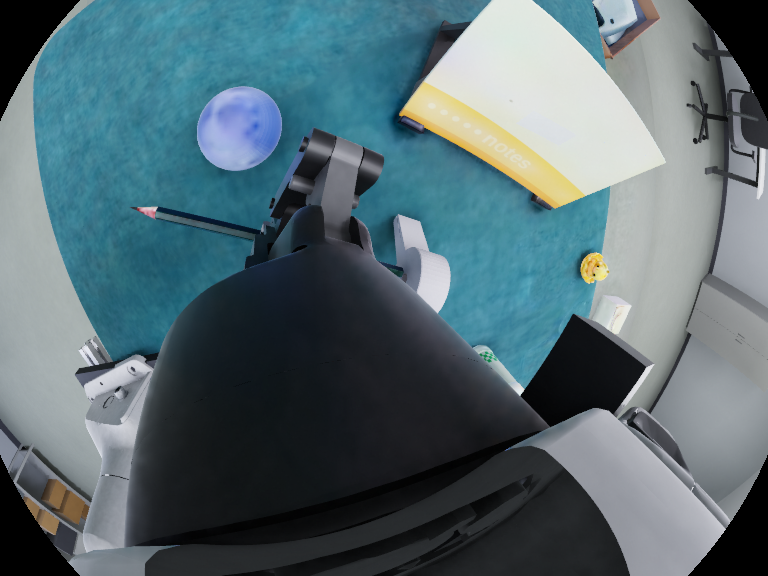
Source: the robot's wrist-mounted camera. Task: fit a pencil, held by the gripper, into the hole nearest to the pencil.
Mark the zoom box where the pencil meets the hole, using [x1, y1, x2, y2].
[350, 230, 450, 330]
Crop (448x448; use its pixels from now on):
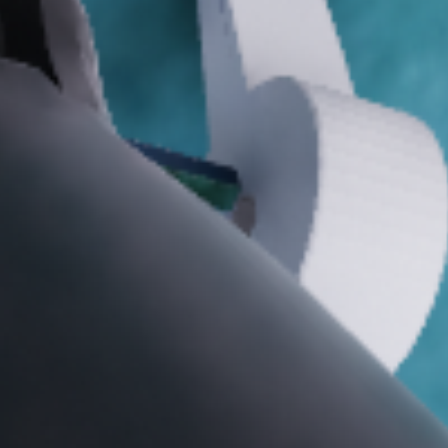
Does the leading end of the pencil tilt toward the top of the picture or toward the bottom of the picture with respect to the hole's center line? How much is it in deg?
0°
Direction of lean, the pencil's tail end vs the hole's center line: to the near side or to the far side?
Near side
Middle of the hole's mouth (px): (242, 224)
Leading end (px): (227, 191)
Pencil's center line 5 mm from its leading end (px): (203, 185)
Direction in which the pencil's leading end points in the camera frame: [0.84, 0.19, 0.50]
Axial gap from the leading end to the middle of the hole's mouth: 3 mm
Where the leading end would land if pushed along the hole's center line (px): (243, 195)
